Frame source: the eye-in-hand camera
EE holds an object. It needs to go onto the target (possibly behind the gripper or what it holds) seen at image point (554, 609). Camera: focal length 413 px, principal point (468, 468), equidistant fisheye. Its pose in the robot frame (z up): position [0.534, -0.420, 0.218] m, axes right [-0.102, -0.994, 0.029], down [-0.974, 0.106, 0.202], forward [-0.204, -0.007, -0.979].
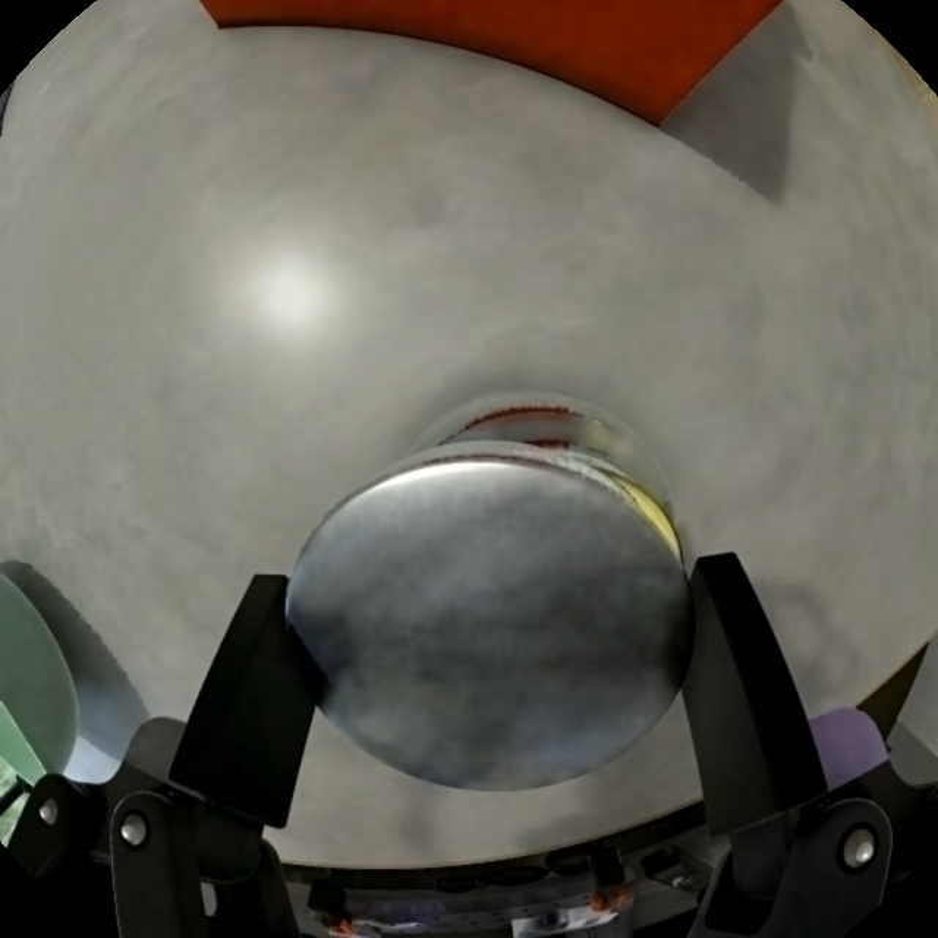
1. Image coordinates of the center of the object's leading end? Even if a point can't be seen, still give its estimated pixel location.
(489, 627)
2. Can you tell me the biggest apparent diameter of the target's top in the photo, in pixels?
287 px
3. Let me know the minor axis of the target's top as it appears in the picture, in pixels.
241 px
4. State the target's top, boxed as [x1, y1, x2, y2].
[407, 463, 685, 713]
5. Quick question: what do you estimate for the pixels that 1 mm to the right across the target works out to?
5.1
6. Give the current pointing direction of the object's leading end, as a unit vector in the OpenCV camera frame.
[0.11, -0.19, 0.98]
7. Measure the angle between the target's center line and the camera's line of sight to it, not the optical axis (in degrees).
34°
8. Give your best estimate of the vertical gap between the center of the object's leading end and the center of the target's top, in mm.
8.5 mm
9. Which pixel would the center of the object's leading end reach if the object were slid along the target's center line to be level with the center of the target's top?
(485, 603)
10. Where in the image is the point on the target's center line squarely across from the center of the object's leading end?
(564, 633)
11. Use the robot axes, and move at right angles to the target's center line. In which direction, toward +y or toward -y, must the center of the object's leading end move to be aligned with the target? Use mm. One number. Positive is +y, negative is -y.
-13.1
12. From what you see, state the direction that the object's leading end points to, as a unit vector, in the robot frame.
[-0.02, -0.14, -0.99]
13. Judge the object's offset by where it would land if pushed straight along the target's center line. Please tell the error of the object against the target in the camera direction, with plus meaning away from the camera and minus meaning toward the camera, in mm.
-5.7 mm
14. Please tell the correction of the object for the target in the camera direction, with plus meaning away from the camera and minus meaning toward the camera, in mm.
+5.7 mm
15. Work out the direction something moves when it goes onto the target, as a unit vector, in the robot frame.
[0.00, 0.00, -1.00]
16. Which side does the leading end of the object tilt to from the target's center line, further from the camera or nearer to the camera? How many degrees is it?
Further, 3°
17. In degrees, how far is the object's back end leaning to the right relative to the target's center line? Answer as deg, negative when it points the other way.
-7
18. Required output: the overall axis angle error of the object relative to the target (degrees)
8°
